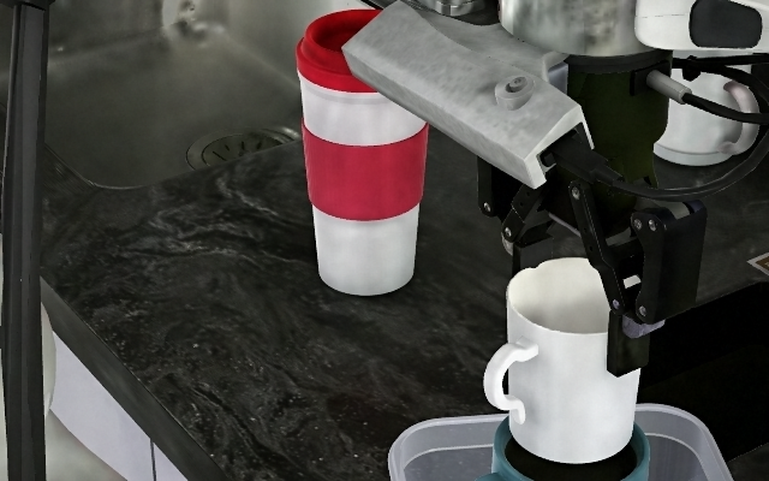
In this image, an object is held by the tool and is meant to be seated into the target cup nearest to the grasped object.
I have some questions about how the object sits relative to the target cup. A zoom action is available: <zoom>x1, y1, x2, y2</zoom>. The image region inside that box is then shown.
<zoom>370, 161, 690, 481</zoom>
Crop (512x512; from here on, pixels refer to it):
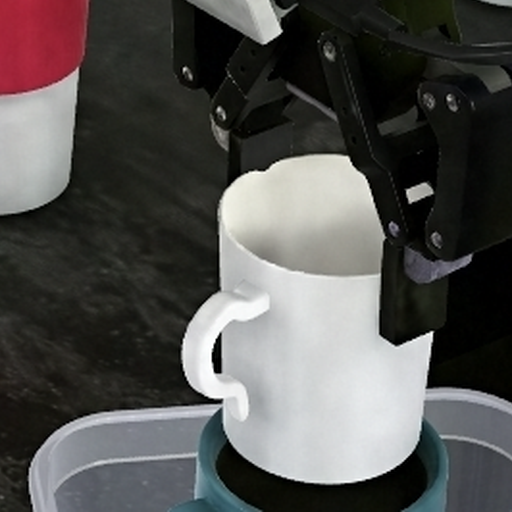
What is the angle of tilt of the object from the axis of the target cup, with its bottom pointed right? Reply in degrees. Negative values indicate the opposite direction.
0
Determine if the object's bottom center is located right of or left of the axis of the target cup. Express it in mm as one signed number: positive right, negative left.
-1
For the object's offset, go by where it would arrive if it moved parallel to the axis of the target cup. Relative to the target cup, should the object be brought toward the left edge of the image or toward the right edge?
It should be brought toward the right edge.
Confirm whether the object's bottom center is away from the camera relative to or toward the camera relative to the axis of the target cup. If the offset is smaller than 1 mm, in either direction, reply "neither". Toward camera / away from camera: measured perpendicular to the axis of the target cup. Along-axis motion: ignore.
Away
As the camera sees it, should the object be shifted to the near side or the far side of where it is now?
the near side
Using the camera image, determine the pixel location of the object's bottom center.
[321, 423]
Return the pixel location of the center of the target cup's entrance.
[322, 452]
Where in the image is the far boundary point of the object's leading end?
[325, 366]
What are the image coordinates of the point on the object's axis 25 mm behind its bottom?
[324, 362]
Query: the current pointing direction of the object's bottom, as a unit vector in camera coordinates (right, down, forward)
[0.01, 0.86, 0.51]
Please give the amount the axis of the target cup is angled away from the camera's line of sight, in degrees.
53°
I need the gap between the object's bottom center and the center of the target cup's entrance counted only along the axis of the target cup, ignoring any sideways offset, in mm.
1 mm
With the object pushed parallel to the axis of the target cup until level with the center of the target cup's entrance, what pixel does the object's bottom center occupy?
[321, 426]
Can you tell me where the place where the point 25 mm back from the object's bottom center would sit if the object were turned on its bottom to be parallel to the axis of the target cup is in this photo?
[325, 362]
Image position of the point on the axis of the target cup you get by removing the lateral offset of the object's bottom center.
[322, 449]
